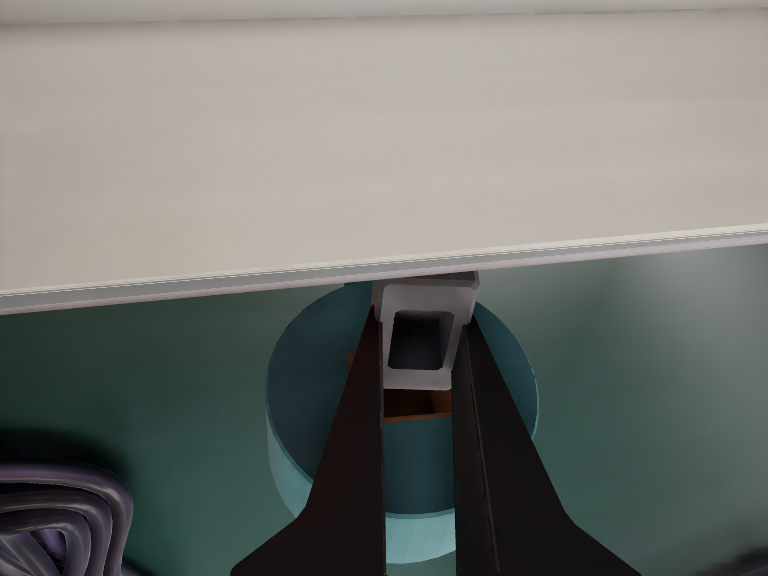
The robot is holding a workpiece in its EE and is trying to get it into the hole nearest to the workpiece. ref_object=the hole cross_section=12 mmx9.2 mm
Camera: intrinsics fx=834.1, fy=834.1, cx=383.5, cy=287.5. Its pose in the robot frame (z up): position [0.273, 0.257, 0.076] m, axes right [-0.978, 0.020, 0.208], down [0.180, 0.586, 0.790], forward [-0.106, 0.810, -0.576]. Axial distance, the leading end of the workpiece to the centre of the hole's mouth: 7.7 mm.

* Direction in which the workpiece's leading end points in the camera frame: [-0.08, 0.66, 0.75]
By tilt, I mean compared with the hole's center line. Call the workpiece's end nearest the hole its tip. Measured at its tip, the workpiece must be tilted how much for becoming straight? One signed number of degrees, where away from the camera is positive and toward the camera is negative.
+4°
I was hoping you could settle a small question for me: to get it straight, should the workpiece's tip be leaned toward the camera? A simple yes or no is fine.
No
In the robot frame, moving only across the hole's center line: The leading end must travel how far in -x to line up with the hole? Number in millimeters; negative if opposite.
0.5
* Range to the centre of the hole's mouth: 11.0 cm
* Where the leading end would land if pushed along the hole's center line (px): (402, 397)
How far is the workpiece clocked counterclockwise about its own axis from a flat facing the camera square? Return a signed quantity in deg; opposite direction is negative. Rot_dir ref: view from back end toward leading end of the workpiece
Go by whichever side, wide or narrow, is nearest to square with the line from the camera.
10
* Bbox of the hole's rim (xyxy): [354, 351, 454, 419]
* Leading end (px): (409, 365)
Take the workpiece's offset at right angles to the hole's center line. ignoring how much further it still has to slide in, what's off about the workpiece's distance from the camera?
it's too close
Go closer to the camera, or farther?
Farther.
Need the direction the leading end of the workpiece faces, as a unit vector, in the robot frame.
[0.12, 0.99, 0.07]
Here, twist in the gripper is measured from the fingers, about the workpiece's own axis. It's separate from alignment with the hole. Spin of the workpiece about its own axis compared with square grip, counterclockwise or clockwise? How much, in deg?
1 deg counterclockwise
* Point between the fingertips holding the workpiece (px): (416, 302)
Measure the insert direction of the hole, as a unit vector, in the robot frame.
[0.11, 0.99, 0.00]
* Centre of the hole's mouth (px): (403, 384)
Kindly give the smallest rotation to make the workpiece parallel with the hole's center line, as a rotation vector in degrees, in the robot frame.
[-4, 0, 1]
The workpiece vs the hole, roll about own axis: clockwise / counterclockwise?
Clockwise
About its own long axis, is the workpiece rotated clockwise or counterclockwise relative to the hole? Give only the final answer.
Clockwise
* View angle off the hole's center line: 31 deg
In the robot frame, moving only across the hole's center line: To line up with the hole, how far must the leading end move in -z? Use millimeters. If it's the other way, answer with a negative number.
1.8
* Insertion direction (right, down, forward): [-0.08, 0.60, 0.79]
